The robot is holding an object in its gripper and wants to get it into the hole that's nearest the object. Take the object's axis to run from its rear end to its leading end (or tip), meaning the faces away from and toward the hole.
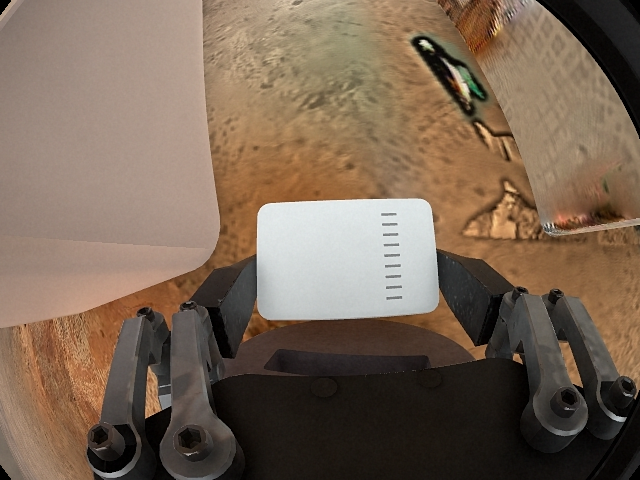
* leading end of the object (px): [349, 316]
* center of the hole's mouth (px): [348, 365]
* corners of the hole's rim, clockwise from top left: [278, 348], [427, 355], [435, 379], [261, 369]
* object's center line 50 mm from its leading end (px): [344, 209]
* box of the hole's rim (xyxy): [261, 348, 435, 379]
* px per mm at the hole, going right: 2.0
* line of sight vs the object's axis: 84°
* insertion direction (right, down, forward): [0.03, 1.00, 0.08]
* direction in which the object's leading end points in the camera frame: [0.03, 0.98, -0.18]
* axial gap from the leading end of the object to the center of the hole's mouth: 26.7 mm
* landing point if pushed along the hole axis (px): [349, 366]
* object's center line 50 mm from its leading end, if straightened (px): [347, 204]
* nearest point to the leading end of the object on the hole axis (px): [348, 316]
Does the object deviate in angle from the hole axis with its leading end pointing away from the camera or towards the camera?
towards
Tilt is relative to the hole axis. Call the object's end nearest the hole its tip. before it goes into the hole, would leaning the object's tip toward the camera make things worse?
yes
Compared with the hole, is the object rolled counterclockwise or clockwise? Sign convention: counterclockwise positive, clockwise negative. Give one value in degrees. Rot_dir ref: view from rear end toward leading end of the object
+11
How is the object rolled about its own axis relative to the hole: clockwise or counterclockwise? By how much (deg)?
counterclockwise, 11°
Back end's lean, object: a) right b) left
b
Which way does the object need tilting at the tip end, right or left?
Left
